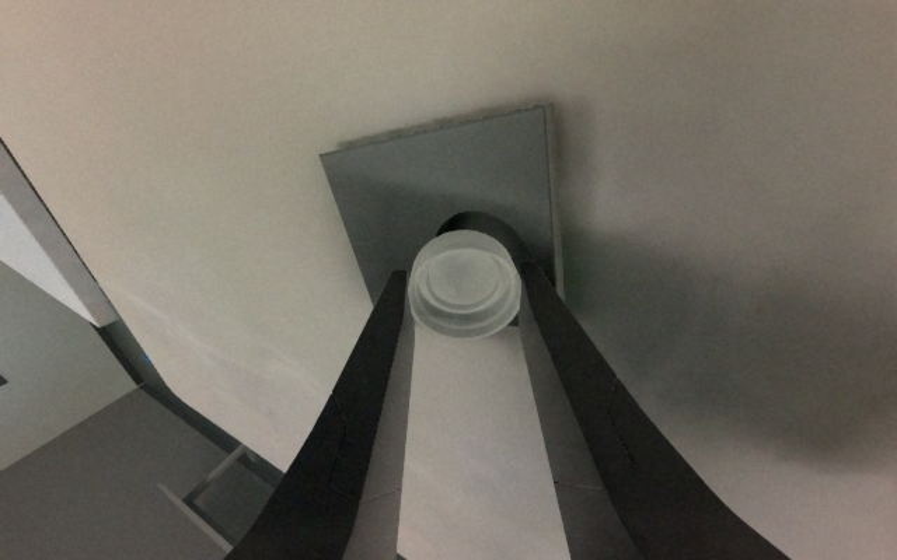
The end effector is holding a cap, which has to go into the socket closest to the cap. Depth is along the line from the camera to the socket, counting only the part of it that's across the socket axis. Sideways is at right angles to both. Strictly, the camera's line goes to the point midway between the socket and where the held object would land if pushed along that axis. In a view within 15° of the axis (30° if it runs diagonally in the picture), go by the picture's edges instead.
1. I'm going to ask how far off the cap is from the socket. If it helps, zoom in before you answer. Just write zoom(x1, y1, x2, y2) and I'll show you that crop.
zoom(380, 170, 590, 380)
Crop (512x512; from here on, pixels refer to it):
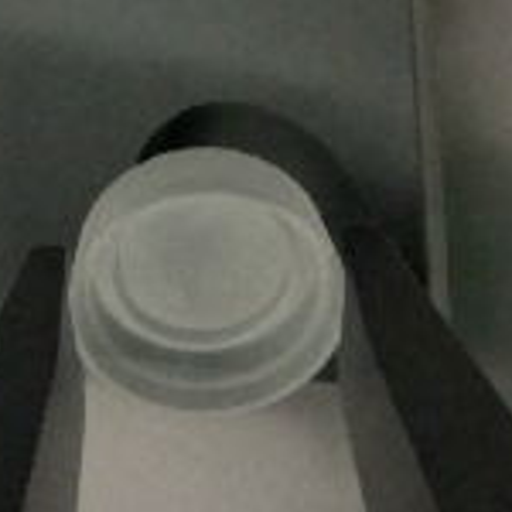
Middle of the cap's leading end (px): (201, 257)
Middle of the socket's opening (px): (239, 222)
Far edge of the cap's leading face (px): (142, 340)
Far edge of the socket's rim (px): (177, 291)
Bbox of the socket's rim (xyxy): [131, 102, 362, 328]
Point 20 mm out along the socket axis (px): (170, 300)
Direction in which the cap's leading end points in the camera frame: [-0.02, -0.56, 0.83]
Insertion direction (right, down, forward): [0.45, -0.48, 0.75]
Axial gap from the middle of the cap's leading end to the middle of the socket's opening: 10.5 mm
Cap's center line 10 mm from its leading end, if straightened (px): (163, 299)
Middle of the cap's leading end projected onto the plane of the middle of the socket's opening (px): (235, 220)
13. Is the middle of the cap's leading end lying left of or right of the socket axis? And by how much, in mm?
Left, 0.7 mm
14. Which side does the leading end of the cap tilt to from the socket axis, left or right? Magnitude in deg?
Left, 24 degrees
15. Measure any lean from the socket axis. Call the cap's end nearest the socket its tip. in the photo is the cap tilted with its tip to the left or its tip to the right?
left
